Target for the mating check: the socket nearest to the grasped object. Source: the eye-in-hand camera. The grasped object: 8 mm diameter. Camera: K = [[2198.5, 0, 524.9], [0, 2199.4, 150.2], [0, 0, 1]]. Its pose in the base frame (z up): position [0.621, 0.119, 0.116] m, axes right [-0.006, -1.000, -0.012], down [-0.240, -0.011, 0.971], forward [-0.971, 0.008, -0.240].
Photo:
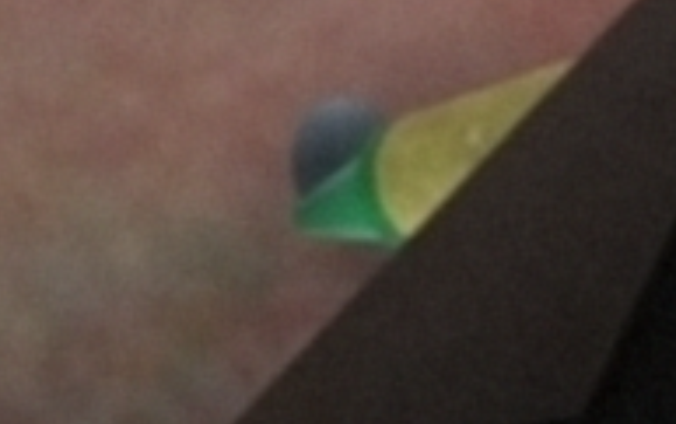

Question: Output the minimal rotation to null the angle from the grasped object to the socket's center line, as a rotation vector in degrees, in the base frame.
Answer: [0, 0, 1]
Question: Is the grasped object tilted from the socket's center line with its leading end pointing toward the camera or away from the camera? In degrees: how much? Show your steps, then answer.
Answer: Leading end at [305, 217]
10 mm back along its center line: [394, 191]
If it were straight, that would be at [392, 190]
The difference has a component of 1.3 px away from the camera
At about 13.84 px/mm, that's 1.3 / 13.84 = 0.1 mm
Its back end leans asin(0.1 / 10) = 1° that way, so its leading end points toward the camera
=> 1 degree toward
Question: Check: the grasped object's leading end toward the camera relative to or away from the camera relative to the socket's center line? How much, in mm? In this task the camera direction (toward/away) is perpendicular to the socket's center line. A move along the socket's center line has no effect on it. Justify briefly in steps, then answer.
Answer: Leading end at [305, 217], socket at [351, 168]
Gap along the axis ≈ 3.6 mm
Pushed straight in, it lands at [275, 227]
Its miss has a component of 90.3 px toward the camera
Scale that way ≈ 12.94 px/mm
Offset = 90.3 / 12.94 = 7.0 mm
=> 7.0 mm toward
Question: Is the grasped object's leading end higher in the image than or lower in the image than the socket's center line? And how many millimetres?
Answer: 2.1 mm lower
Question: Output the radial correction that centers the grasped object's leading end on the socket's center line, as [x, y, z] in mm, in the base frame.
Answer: [-3.3, -4.4, -4.7]
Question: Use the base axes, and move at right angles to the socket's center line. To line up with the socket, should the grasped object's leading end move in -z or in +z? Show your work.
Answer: Move down in the image ≈ -2.1 mm, along [-0.24, -0.32, 0.92]
Move away from the camera ≈ 7.0 mm, along [-0.55, -0.73, -0.40]
z: -2.1 × 0.92 + 7.0 × -0.4 = -4.7 mm
=> -z
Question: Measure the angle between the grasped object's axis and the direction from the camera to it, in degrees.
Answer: 33
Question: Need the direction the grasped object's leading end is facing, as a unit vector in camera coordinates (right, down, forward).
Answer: [-0.61, 0.18, 0.77]
